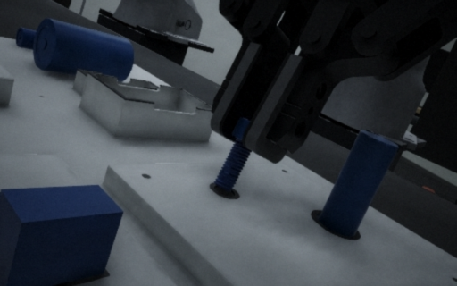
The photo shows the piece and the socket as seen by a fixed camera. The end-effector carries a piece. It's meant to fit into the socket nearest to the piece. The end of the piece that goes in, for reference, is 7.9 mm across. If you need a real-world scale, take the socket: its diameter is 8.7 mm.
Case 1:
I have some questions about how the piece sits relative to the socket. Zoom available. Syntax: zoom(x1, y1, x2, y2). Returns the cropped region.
zoom(170, 120, 270, 220)
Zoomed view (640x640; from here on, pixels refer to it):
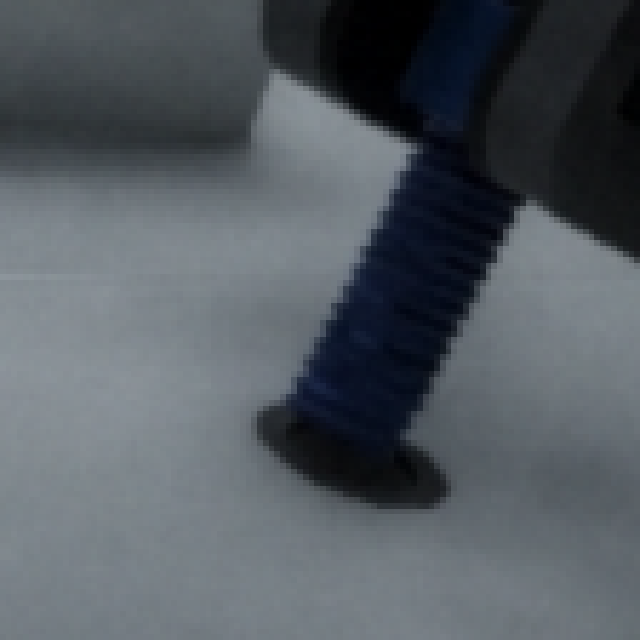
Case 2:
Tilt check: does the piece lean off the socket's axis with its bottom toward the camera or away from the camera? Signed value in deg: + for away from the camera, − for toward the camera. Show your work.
If it were straight, the piece would be seen about 69° from end-on
It's seen about 83° from end-on
Its upper end leans 83 - 69 = 14° away from the camera, so its bottom points toward the camera
So: -14
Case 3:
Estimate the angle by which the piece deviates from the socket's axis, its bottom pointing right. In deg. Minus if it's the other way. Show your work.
Bottom at (338, 432)
10 mm back along its center line: (412, 287)
If it were straight, that would be at (395, 288)
The difference has a component of 15.5 px right
At about 16.51 px/mm, that's 15.5 / 16.51 = 0.9 mm
Its upper end leans asin(0.9 / 10) = 5° that way, so its bottom points left
So: -5
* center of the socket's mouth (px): (352, 453)
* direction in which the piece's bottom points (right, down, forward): [-0.45, 0.89, 0.02]
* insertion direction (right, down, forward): [-0.34, 0.90, 0.27]
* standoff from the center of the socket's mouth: 1.5 mm
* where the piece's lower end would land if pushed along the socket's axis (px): (330, 454)
